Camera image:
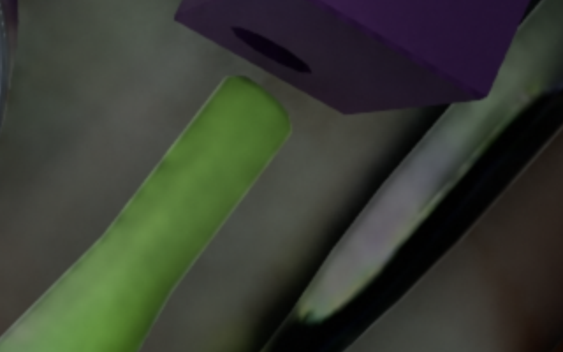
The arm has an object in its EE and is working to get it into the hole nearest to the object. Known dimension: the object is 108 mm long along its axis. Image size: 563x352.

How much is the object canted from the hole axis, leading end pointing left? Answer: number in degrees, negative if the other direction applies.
-11.5
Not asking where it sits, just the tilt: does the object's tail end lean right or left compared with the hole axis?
left
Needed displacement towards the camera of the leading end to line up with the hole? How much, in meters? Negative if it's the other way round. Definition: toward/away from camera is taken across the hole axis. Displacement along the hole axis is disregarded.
0.0065
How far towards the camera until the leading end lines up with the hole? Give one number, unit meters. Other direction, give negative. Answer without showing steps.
0.0065
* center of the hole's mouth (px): [271, 50]
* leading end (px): [268, 92]
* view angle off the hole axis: 76.6°
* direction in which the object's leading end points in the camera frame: [0.60, -0.77, 0.21]
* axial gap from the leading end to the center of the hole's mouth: 0.0038 m
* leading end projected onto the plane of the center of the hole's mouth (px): [280, 67]
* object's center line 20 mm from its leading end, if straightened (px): [201, 231]
